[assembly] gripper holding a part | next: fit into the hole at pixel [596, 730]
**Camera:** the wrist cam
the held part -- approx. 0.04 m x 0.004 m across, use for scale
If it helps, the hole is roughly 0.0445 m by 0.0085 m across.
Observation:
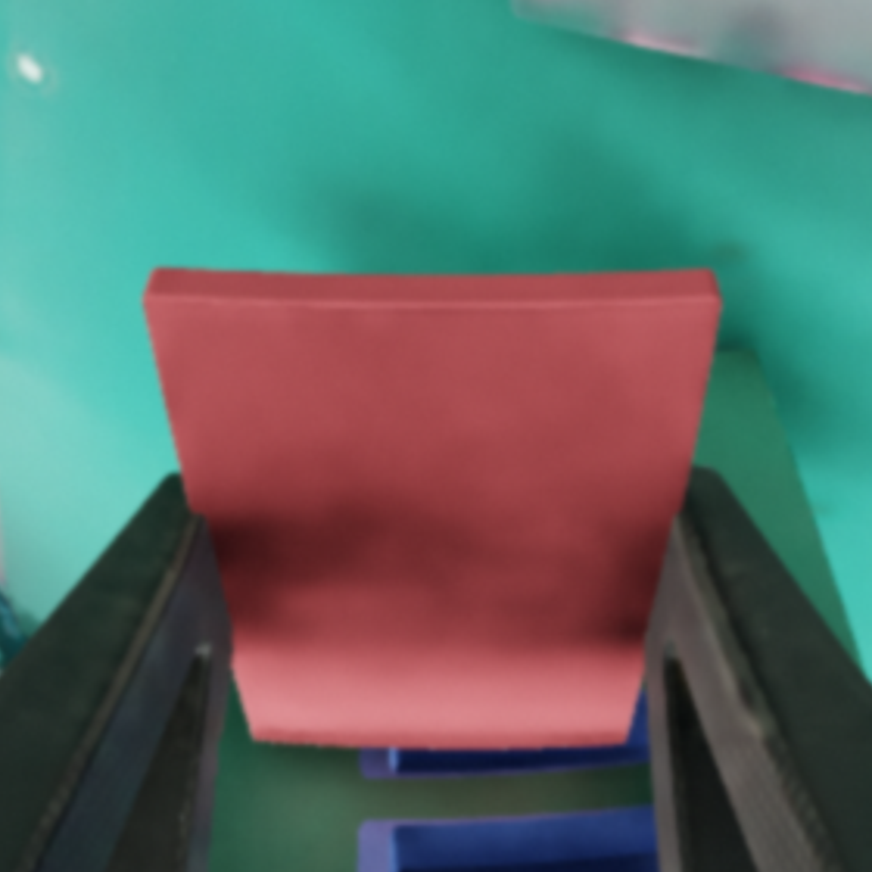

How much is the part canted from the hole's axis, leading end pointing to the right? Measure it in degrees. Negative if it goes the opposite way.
-0.2
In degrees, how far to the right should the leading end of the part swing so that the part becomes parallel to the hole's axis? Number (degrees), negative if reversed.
0.2
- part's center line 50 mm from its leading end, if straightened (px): (430, 455)
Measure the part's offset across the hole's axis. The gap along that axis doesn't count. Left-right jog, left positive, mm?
-16.8 mm
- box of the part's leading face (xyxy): [251, 712, 626, 746]
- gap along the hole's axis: 0.7 mm
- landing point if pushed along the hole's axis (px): (439, 738)
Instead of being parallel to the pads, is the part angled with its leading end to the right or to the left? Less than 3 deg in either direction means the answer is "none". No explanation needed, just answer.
none
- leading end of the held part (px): (439, 735)
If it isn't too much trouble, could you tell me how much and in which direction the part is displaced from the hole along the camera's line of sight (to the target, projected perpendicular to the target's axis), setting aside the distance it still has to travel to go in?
2.1 mm toward the camera
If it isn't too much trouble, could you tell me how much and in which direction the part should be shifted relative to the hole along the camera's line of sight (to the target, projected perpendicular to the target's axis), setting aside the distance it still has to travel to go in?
2.1 mm away from the camera
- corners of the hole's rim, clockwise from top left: (390, 709), (785, 675), (801, 736), (390, 773)
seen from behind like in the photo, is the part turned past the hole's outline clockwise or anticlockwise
clockwise
